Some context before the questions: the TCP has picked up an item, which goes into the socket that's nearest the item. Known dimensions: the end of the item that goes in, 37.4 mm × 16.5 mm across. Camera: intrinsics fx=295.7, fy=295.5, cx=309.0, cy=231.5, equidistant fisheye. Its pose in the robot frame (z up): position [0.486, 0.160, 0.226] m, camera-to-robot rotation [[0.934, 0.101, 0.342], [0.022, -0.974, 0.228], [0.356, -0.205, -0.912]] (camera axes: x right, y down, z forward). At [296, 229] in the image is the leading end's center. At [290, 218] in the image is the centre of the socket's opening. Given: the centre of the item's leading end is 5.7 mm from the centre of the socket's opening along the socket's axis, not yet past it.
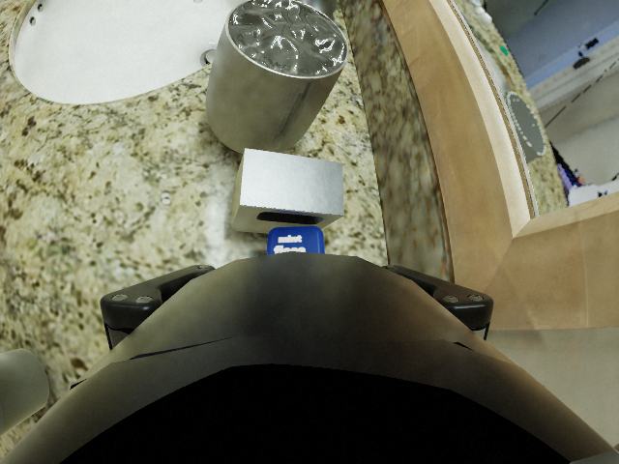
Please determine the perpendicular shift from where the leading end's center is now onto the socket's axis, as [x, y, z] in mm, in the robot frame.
[-5.9, -0.1, 5.1]
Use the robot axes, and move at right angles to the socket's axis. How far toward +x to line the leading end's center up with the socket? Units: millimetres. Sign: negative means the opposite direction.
-5.9
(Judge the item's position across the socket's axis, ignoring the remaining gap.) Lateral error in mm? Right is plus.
4.1 mm
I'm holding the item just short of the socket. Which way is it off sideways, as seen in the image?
Right.
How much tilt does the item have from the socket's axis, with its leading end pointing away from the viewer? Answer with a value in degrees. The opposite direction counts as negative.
14.2
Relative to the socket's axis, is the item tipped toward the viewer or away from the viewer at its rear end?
Toward
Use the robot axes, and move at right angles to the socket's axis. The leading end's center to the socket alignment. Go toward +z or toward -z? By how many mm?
+z, 5.1 mm
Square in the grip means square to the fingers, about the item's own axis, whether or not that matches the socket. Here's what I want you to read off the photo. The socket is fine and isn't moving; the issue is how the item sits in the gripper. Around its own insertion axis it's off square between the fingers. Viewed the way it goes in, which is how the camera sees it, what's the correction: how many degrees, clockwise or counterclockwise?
6.6 degrees clockwise
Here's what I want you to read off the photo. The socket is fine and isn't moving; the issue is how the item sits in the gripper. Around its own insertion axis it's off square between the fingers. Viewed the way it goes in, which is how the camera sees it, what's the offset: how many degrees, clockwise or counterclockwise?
6.6 degrees counterclockwise
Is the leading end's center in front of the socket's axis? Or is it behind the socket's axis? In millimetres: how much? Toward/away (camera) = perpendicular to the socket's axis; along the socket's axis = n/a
Can't tell exactly from this view: probably between 2.0 mm behind and 12.0 mm behind. A closer look or another angle would help.
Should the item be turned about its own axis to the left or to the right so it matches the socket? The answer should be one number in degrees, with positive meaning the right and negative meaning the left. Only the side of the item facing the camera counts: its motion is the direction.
23.3
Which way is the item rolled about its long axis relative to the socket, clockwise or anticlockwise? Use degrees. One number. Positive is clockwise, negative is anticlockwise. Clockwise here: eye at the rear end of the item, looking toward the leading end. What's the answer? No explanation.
-23.3
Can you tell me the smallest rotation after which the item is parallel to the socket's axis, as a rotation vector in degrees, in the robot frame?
[13, 0, 5]
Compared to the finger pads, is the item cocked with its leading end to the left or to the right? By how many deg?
Right, 0.7°
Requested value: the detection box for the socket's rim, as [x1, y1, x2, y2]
[256, 212, 323, 224]
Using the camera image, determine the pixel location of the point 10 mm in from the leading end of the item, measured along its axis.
[295, 243]
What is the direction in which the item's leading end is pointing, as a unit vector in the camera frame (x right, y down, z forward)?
[0.00, -0.89, 0.45]
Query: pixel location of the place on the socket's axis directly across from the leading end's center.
[290, 227]
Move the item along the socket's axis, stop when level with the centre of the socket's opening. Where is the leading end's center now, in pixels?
[296, 221]
